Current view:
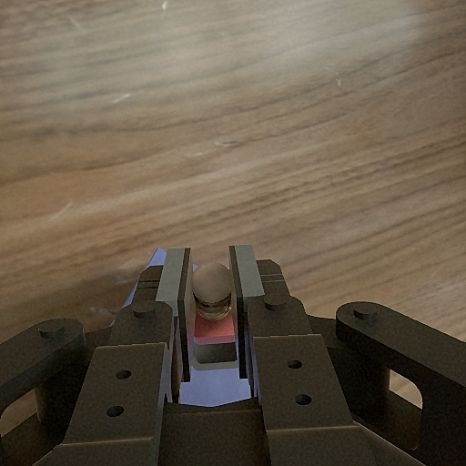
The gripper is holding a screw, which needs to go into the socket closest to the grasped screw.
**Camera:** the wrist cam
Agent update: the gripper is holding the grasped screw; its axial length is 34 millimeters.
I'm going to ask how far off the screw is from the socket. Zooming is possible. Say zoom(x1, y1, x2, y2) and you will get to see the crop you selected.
zoom(150, 240, 290, 380)
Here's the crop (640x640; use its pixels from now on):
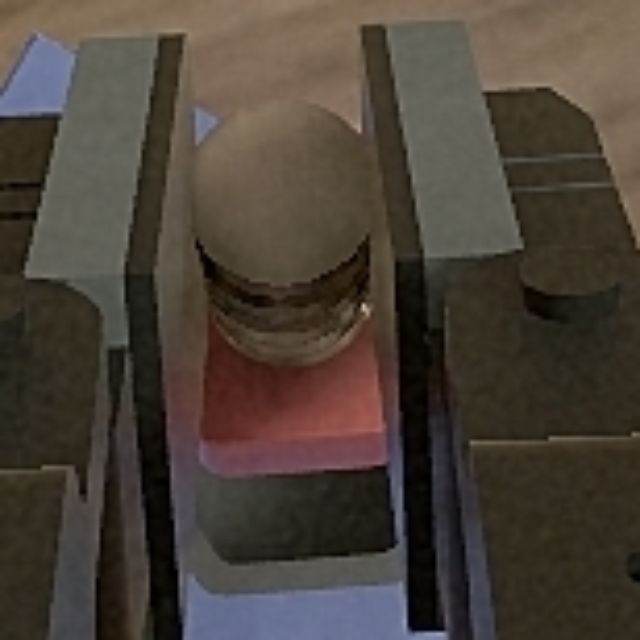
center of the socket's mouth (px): (299, 414)
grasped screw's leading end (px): (292, 327)
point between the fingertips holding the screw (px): (281, 213)
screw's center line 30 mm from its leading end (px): (282, 203)
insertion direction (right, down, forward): [0.00, 0.41, 0.91]
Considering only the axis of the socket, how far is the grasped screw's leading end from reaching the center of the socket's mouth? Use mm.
Can't tell exactly from nearly end-on: roughly 12 to 33 mm. A look from the side would help.
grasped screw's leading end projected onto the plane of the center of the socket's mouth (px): (300, 391)
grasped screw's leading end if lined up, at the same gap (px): (291, 352)
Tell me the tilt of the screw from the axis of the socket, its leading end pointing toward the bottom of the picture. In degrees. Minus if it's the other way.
-1
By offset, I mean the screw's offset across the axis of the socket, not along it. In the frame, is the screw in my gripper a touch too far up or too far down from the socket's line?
up
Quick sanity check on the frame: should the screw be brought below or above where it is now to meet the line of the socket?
Below
